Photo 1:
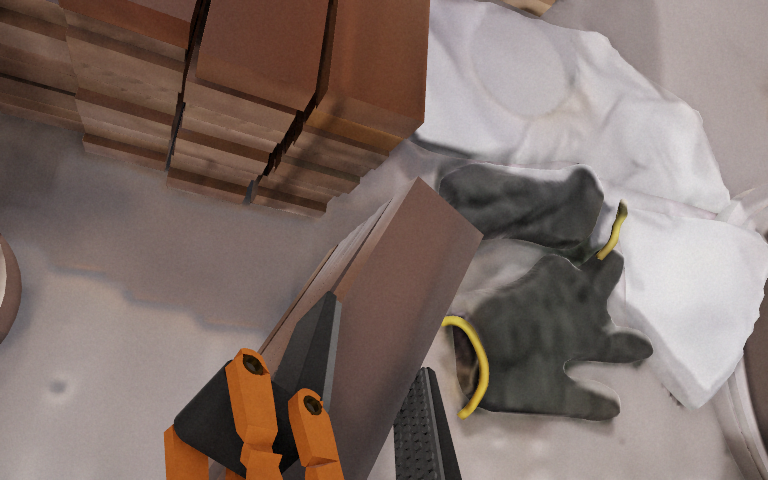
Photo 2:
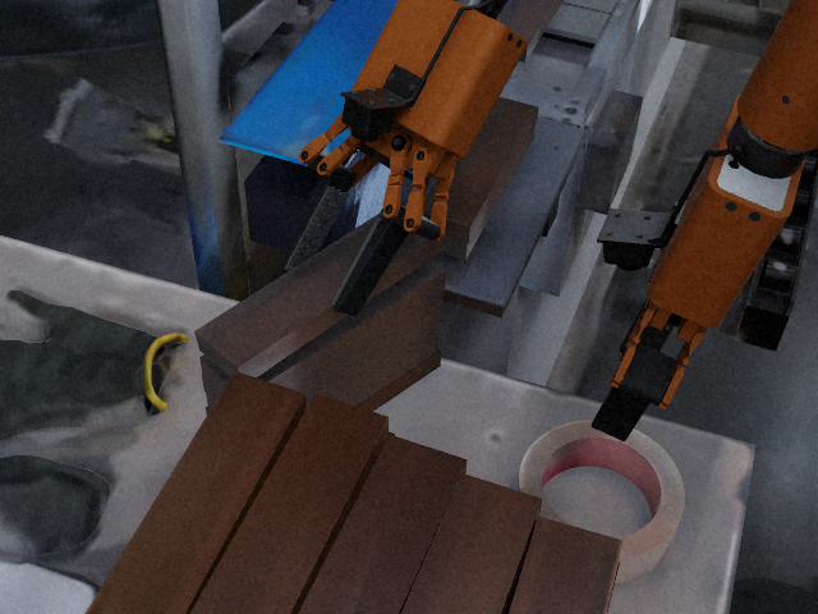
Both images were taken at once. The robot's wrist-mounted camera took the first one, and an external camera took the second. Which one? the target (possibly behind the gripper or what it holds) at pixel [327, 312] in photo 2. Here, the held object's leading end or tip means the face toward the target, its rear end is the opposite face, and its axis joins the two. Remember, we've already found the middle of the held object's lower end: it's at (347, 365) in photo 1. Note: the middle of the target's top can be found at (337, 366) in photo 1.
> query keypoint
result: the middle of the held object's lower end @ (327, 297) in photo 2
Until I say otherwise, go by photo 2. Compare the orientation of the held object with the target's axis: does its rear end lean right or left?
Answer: Left
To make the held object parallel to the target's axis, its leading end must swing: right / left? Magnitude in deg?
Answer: Left, 4.9°
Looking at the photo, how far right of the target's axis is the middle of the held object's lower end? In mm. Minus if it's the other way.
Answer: 0.0
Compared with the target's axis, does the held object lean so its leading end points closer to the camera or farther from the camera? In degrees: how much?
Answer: Closer, 1.9°
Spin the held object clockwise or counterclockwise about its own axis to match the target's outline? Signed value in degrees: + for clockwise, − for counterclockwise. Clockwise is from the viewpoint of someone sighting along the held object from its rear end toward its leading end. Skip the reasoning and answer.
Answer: 1.2
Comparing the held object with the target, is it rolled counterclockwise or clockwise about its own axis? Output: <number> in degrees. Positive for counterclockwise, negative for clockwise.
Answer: 1.2
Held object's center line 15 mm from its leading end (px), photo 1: (364, 364)
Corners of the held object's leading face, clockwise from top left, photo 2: (199, 350), (401, 219), (446, 248), (242, 387)
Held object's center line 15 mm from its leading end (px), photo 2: (324, 280)
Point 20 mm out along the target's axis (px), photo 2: (327, 291)
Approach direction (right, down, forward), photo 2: [-0.03, 0.70, 0.72]
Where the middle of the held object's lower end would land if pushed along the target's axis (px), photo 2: (328, 312)
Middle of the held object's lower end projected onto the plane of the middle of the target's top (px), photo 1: (336, 365)
